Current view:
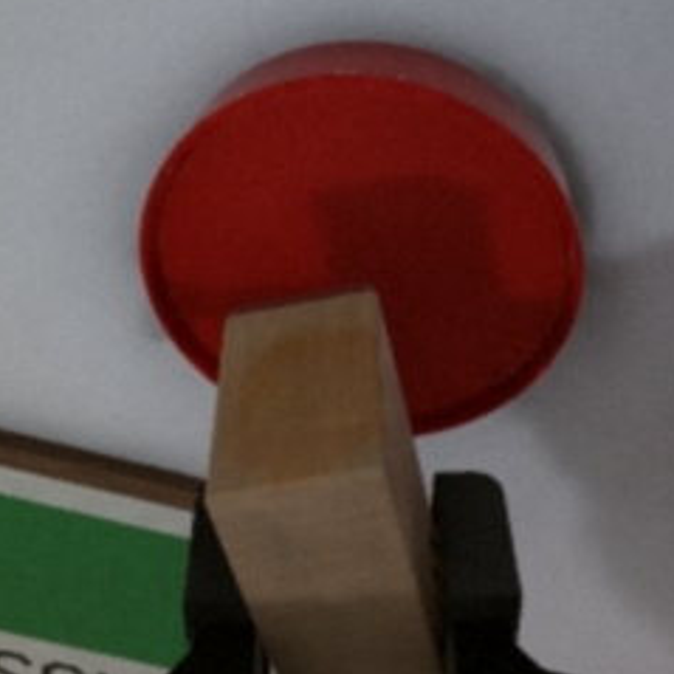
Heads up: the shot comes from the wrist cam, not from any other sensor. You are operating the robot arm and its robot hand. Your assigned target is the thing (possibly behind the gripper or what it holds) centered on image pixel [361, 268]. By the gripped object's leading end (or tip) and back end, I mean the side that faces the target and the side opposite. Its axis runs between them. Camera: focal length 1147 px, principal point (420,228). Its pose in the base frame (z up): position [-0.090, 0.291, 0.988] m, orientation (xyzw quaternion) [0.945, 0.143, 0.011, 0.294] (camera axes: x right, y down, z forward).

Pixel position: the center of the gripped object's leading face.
(343,434)
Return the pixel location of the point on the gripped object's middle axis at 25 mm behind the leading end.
(346,603)
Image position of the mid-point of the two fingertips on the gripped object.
(350,499)
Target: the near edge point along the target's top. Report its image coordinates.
(393,82)
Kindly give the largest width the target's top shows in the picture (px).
420 px
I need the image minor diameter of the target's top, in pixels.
337 px
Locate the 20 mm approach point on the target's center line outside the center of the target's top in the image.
(344,362)
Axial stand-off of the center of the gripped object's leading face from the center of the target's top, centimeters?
2.8 cm
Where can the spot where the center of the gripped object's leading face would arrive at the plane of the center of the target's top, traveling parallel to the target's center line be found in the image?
(366,294)
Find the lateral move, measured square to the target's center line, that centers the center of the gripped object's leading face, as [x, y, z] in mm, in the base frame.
[-1.8, 4.2, 0.0]
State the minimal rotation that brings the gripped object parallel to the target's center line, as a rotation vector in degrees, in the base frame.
[3, -7, 0]
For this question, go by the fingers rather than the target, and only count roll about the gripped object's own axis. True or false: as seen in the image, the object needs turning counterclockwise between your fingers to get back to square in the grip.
False
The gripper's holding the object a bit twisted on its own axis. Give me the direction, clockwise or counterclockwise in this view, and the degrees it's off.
Counterclockwise, 13°
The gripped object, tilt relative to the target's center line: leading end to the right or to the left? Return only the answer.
Left
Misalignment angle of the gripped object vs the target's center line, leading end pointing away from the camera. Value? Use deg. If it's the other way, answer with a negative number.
2
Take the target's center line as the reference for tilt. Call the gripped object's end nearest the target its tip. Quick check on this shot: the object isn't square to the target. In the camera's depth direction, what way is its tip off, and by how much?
Away from the camera, 2°
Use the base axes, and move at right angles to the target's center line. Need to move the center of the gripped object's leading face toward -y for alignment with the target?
No
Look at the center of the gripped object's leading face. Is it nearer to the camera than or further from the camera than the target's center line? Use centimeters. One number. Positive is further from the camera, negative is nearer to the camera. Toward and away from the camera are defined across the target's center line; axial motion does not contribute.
0.4
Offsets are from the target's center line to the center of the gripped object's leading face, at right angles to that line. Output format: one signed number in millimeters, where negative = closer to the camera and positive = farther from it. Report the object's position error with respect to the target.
4
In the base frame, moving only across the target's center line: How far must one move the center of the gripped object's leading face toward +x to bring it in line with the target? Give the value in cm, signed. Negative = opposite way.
-0.2
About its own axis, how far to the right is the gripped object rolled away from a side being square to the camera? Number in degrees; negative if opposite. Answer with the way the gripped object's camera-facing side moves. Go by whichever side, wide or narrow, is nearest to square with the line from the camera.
-12
